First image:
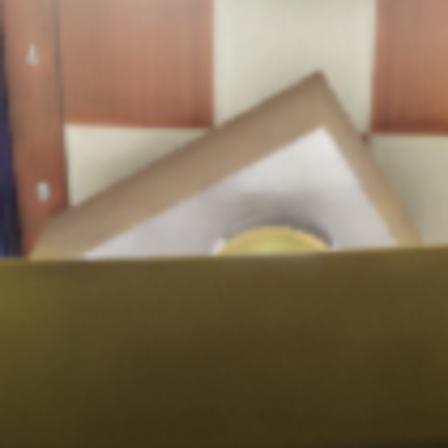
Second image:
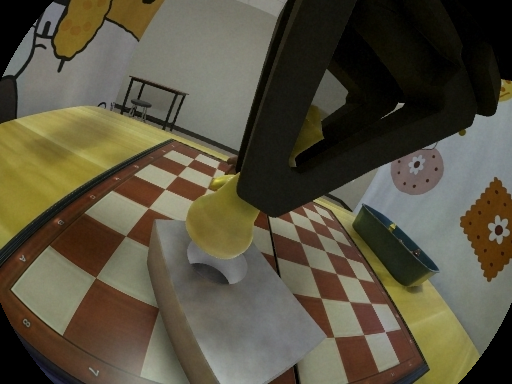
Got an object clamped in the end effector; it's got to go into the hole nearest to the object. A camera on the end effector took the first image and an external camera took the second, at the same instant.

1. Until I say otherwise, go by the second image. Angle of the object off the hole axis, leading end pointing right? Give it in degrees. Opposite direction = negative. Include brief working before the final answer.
Leading end at (213, 233)
50 mm back along its center line: (303, 123)
If it were straight, that would be at (276, 105)
The difference has a component of 32.6 px right
At about 3.3 px/mm, that's 32.6 / 3.3 = 9.9 mm
Its tail end leans asin(9.9 / 50) = 11° that way, so its leading end points left
So: -11

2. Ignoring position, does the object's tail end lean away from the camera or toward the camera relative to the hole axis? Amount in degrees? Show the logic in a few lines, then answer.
If it were straight, the object would be seen about 53° from end-on
It's seen about 56° from end-on
Its tail end leans 56 - 53 = 3° away from the camera, so its leading end points toward the camera
So: away, 3°

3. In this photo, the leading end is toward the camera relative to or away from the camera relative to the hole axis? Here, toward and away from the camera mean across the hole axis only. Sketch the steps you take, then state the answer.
The second image: leading end at (213, 233), hole at (218, 257)
The first image: leading end at (275, 274), hole at (276, 270)
Let g be the gap along the axis, d the offset away from the second image's camera, and s the offset to the right in the second image
s ≈ -5.9 mm
In the second image it looks 7.5 mm out along the axis: 0.73 g + 0.68 d + 0.03 s = 7.5
In the first image it looks -0.2 mm across the axis (right is positive): 0.99 d - 0.15 s = -0.2
Solving: g = 11.5 mm, d = -1.1 mm
So: toward

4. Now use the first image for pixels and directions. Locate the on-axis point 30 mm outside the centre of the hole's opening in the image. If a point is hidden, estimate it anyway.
(272, 357)

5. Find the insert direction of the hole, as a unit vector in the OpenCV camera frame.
[0.05, -0.36, 0.93]

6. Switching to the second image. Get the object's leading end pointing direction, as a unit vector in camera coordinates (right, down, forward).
[-0.61, 0.74, 0.29]

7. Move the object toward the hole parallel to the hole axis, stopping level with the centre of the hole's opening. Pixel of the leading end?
(204, 253)

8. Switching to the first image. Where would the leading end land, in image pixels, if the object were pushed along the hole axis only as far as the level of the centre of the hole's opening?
(276, 244)
